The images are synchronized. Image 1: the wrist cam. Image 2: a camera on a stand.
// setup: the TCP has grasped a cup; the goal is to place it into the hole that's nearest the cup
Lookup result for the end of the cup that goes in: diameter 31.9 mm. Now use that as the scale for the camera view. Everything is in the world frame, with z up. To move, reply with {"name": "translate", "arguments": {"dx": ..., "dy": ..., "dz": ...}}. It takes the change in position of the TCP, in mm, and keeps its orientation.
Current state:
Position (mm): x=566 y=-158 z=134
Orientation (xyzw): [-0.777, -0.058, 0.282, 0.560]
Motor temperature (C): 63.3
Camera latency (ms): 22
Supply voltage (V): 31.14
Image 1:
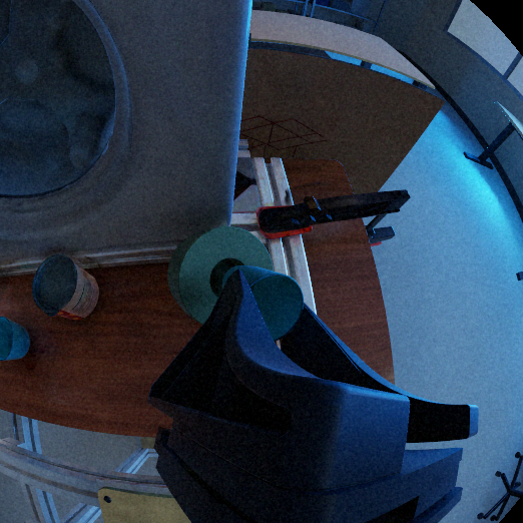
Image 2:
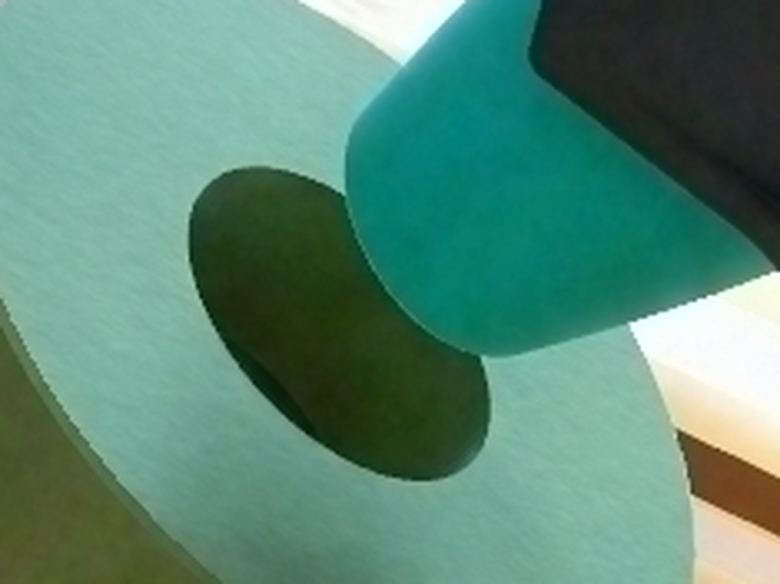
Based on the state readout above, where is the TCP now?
x=566 y=-158 z=134
